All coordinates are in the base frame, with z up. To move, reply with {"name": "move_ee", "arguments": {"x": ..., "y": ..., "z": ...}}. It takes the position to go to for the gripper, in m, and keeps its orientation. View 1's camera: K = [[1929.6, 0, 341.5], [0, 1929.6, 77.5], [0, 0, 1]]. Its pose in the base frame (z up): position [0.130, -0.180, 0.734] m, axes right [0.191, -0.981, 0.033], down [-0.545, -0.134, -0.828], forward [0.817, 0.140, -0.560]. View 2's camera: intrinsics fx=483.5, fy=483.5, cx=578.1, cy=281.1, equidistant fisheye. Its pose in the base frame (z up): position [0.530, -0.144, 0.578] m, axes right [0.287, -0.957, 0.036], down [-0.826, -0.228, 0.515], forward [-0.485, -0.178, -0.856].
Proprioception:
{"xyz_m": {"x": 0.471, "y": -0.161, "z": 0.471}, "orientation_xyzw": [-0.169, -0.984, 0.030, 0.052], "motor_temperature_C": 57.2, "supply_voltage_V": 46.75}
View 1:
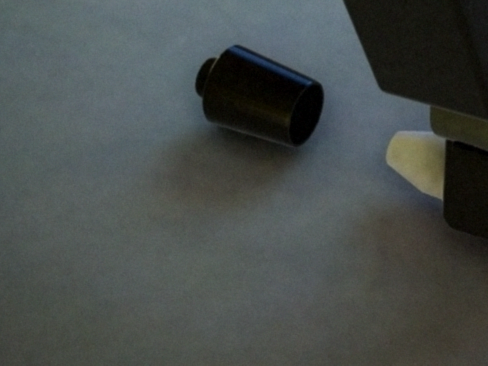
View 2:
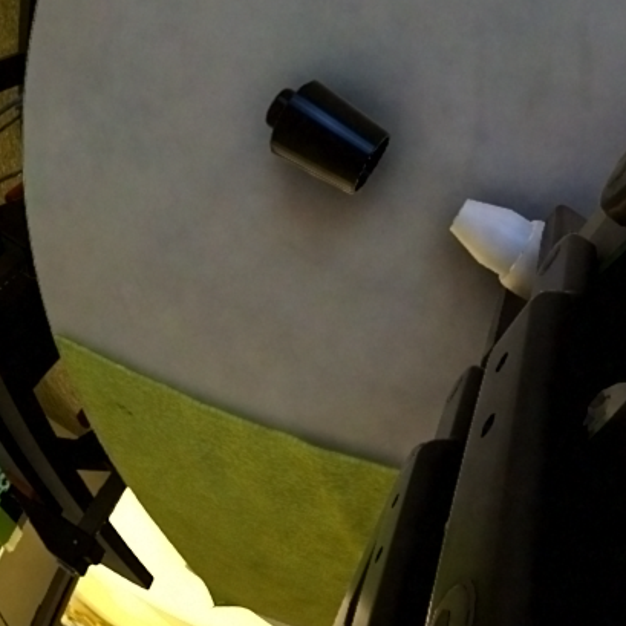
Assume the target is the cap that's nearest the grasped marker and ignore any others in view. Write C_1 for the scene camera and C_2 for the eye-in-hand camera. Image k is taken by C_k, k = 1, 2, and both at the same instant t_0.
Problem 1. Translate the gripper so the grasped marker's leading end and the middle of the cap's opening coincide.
{"name": "move_ee", "arguments": {"x": 0.478, "y": -0.139, "z": 0.472}}
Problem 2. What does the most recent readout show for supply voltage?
46.75 V
